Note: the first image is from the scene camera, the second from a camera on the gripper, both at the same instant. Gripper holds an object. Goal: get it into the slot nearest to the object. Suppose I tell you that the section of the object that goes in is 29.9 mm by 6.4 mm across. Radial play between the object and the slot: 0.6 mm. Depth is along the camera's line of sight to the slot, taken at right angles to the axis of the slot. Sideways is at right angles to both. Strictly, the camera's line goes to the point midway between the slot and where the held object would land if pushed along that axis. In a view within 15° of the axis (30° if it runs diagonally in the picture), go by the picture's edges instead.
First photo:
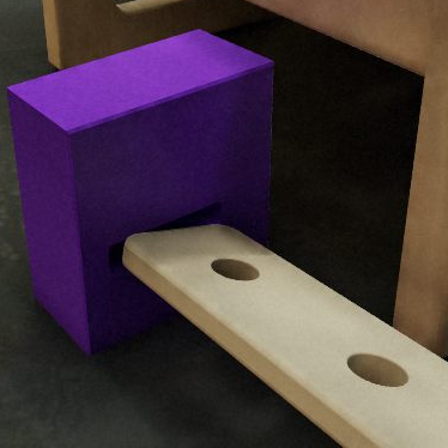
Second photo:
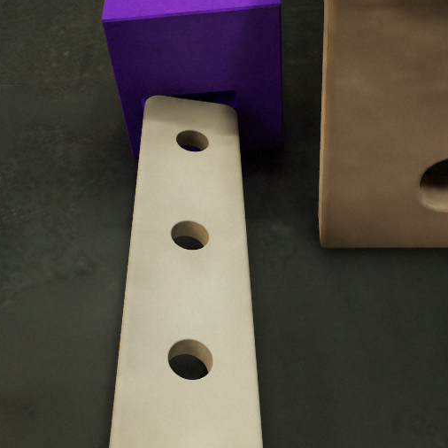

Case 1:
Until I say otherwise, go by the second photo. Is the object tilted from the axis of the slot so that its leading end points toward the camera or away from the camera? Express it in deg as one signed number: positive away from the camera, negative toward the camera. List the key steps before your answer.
If it were straight, the object would be seen about 40° from end-on
It's seen about 37° from end-on
Its rear end leans 40 - 37 = 3° toward the camera, so its leading end points away from the camera
So: 3
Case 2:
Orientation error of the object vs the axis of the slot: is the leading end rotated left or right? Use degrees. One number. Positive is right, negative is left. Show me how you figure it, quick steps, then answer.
Leading end at (189, 105)
50 mm back along its center line: (188, 217)
If it were straight, that would be at (189, 223)
The difference has a component of 1.7 px left
At about 3.69 px/mm, that's 1.7 / 3.69 = 0.5 mm
Its rear end leans asin(0.5 / 50) = 1° that way, so its leading end points right
So: 1
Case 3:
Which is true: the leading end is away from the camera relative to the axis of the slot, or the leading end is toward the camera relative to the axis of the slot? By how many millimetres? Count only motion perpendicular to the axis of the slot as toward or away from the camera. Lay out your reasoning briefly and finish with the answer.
The second photo: leading end at (189, 105), slot at (189, 102)
The first photo: leading end at (169, 239), slot at (167, 236)
Let g be the gap along the axis, d the offset away from the second photo's camera, and s the offset to the right in the second photo
s ≈ 0.0 mm
In the second photo it looks 0.8 mm out along the axis: 0.64 g + 0.77 d = 0.8
In the first photo it looks 0.2 mm across the axis (down is positive): 0.71 d - 0.7 s = 0.2
Solving: g = 0.9 mm, d = 0.3 mm
So: 0.3 mm away
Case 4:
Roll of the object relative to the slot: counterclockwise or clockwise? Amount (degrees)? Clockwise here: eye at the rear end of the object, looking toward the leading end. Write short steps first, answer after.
Across its leading end, its midline runs from (149, 100) to (229, 110)
Matched to the slot, that would run from (149, 108) to (230, 102)
So it's rolled about 15° clockwise
So: 15 degrees clockwise
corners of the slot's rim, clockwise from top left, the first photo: (108, 246), (222, 200), (221, 227), (110, 274)
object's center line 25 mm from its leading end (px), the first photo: (241, 291)
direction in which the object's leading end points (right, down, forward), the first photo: [-0.48, -0.34, 0.81]
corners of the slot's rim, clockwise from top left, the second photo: (140, 98), (236, 89), (237, 107), (144, 115)
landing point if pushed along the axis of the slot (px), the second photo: (189, 103)
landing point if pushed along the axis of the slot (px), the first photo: (167, 237)
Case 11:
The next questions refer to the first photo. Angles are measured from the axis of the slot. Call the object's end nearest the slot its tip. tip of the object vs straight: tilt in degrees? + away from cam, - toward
+2°
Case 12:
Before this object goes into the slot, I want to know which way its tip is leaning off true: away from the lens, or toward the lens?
Away from the lens
